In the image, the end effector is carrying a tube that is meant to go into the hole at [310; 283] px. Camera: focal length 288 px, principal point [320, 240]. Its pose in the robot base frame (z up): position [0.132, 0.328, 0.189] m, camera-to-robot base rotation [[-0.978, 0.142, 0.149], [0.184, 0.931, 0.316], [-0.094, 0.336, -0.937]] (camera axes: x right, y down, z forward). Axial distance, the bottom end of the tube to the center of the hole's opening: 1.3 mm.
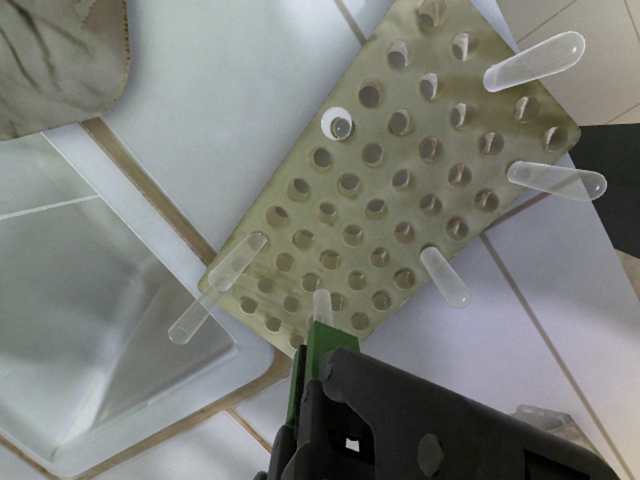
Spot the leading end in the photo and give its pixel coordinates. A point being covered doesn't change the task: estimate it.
[321, 296]
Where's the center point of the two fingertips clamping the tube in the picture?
[324, 347]
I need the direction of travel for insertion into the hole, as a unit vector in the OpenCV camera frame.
[0.09, -0.34, 0.94]
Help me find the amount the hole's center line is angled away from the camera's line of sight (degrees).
29.3
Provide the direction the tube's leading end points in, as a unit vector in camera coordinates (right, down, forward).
[-0.03, -0.35, 0.94]
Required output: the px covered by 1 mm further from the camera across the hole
1.4
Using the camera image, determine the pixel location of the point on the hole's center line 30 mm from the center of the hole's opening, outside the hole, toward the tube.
[304, 310]
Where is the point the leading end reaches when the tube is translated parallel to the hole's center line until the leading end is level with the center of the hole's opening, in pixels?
[321, 295]
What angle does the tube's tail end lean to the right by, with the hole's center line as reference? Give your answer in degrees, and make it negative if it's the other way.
7.0
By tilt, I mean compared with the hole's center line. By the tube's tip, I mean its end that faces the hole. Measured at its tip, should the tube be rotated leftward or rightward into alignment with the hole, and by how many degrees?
Rightward, 7.0°
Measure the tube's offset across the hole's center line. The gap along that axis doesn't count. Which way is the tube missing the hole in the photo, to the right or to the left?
It's missing it to the right.
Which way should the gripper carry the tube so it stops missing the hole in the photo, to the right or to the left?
It should carry it to the left.
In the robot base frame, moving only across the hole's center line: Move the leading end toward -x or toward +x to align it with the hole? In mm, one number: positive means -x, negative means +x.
-5.4
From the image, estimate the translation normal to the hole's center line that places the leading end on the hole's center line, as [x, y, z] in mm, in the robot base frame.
[5.4, -9.1, 0.0]
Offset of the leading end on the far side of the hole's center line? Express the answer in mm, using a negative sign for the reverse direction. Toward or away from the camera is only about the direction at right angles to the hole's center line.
6.4
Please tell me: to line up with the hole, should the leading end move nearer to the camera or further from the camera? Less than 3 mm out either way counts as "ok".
nearer
